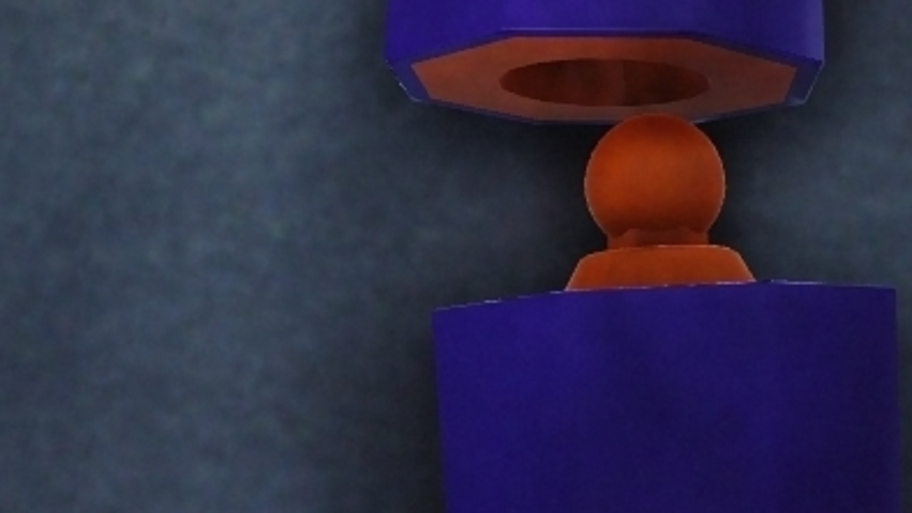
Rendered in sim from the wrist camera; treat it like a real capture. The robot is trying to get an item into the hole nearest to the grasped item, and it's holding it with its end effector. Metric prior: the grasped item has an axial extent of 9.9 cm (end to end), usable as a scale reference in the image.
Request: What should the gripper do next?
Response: Tilt the item's tail end 4 deg left, pivoting on its leading end. Move the item 0.37 cm left and 0.41 cm away from the camera. Then slide it straight in.
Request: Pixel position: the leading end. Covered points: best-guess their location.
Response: (651, 115)
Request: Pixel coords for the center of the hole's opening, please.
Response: (604, 82)
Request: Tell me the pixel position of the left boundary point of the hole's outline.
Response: (502, 81)
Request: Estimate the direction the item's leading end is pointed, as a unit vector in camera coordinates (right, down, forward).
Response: [-0.05, -0.99, 0.10]
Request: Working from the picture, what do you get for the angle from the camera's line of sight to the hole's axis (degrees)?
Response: 78
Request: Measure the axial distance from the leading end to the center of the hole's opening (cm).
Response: 0.34
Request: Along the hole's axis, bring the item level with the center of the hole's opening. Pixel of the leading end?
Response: (651, 72)
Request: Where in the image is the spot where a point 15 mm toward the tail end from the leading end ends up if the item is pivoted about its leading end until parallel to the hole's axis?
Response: (648, 306)
